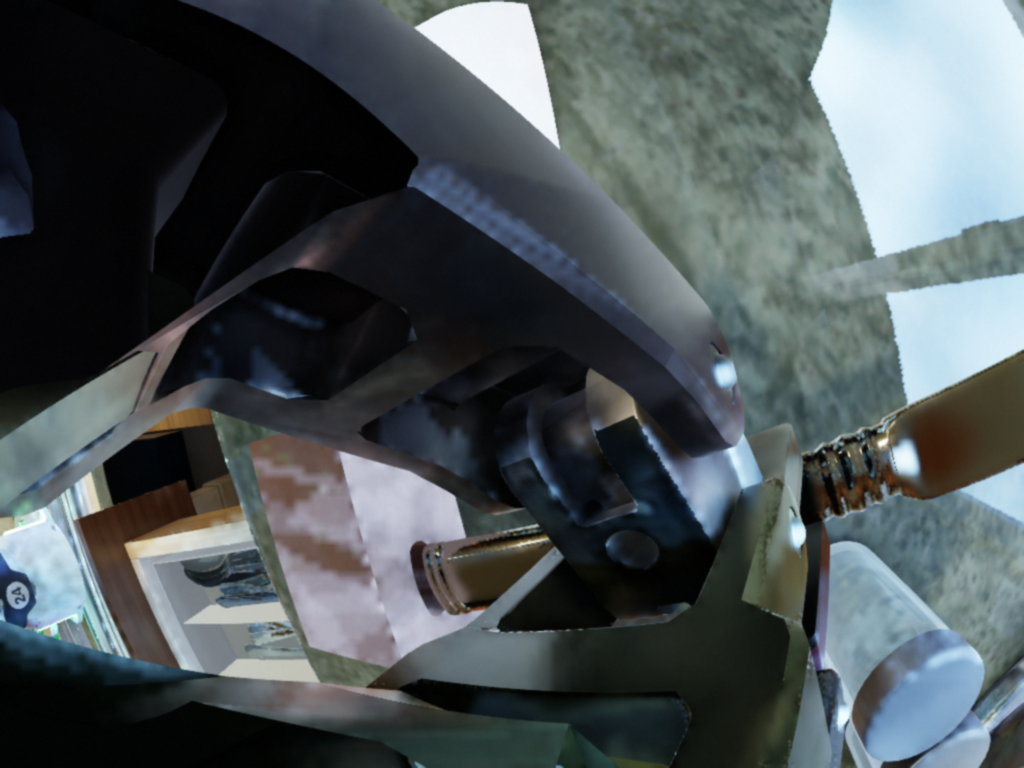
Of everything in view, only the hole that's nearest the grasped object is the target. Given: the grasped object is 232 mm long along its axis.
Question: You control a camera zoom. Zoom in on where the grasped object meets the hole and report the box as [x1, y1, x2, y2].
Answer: [360, 530, 540, 710]
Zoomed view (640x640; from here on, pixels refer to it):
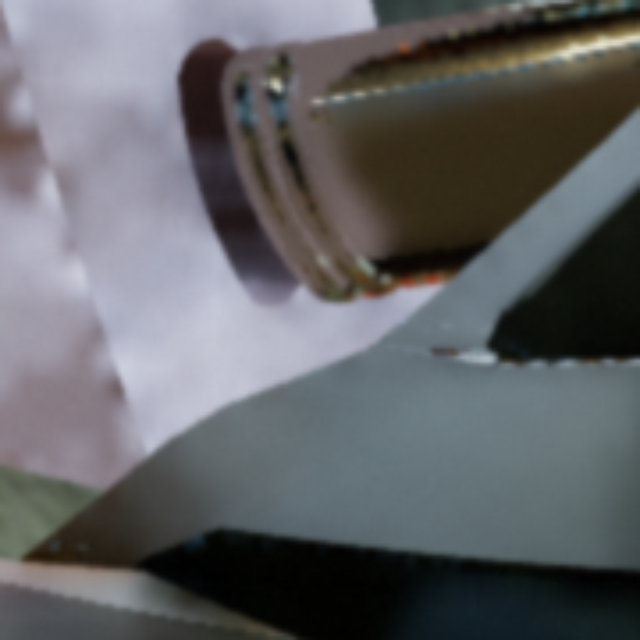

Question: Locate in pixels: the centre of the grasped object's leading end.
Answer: (273, 180)

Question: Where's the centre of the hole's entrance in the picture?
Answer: (243, 174)

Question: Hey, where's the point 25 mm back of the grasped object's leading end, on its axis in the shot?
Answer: (527, 136)

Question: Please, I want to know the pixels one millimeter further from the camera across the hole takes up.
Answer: 9.0

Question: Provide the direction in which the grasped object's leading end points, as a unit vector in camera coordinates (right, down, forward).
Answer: [-0.78, 0.36, 0.52]

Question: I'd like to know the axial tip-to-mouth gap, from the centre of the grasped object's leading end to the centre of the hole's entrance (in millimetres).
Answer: 3.4 mm

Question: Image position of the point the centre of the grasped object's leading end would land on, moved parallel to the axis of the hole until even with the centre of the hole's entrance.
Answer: (241, 179)

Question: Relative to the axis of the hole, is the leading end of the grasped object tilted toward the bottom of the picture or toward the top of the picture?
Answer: Down

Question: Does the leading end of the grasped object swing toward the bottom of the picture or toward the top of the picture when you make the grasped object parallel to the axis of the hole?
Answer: Up

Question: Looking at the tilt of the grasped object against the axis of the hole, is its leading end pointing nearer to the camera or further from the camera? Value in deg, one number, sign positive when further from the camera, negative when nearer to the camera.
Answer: 3

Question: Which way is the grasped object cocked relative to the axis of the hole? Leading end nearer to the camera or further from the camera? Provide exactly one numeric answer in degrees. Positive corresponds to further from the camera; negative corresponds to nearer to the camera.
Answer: 3

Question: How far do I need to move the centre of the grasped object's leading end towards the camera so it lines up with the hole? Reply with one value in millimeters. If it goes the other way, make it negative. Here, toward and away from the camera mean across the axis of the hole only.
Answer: -0.3
